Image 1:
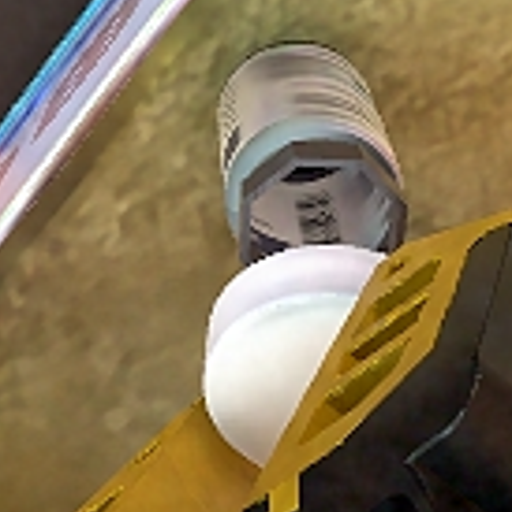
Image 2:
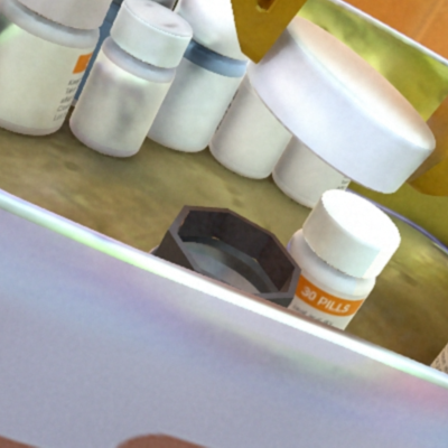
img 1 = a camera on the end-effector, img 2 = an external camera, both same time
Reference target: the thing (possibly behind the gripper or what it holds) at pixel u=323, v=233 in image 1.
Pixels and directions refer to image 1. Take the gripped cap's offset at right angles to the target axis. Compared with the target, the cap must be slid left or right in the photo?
Right
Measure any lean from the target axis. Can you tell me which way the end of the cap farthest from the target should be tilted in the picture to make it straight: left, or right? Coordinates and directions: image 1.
Right
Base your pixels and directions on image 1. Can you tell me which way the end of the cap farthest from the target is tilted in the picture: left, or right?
Left
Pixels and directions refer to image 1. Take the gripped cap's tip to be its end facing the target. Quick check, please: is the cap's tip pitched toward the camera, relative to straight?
Yes
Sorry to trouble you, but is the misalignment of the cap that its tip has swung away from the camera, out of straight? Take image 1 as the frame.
No
